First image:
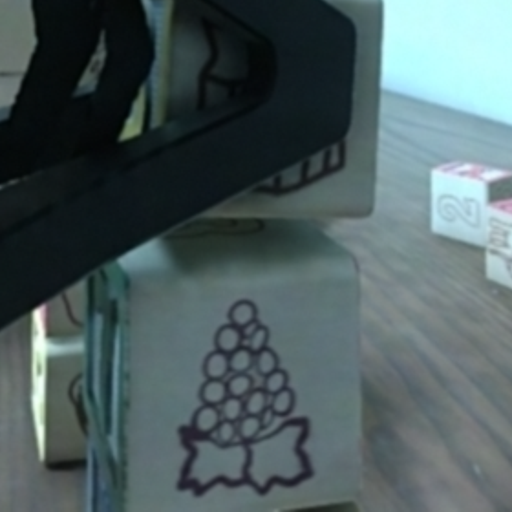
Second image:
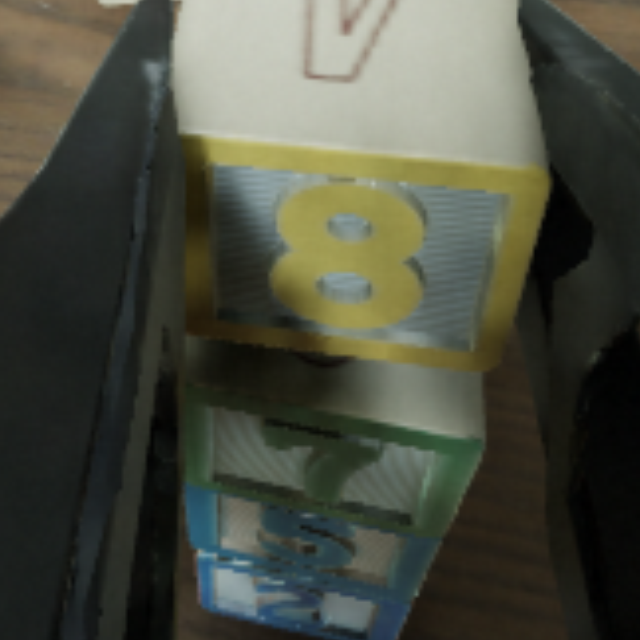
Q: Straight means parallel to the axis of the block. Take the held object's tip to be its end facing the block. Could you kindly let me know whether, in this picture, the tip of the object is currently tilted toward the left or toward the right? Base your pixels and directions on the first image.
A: The tip is tilted toward the left.
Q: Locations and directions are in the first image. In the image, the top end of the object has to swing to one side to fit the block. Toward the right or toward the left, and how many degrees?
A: Toward the left, 4°
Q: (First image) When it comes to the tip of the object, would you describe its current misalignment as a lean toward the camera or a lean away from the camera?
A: Toward
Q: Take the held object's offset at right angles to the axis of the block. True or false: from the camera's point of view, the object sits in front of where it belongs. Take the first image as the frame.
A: False
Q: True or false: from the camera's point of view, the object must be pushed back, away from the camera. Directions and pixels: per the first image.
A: False
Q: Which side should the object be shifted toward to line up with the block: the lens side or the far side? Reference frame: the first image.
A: the lens side
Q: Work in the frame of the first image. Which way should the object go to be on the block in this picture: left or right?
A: left
